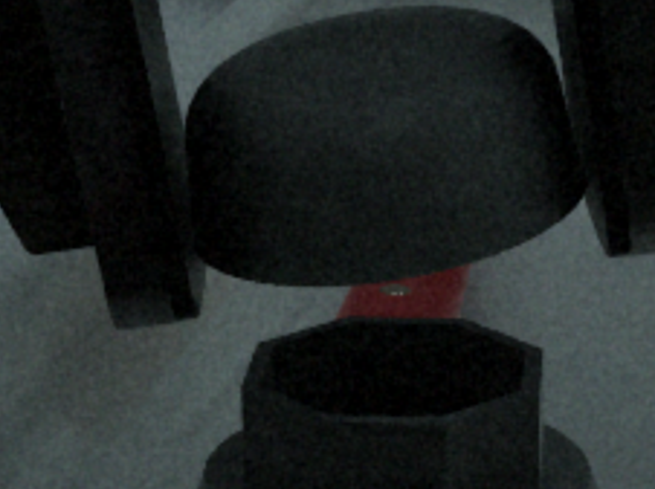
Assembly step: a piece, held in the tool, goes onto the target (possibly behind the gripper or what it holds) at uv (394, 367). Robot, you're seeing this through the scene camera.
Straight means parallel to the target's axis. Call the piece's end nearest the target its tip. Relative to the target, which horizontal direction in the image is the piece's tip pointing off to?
Right
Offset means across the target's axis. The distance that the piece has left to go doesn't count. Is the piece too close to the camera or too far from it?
Too close
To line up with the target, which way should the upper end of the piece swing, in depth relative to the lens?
Away from the lens
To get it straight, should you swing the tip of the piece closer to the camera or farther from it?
closer
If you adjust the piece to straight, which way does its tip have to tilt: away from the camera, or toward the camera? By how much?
Toward the camera, 3 degrees
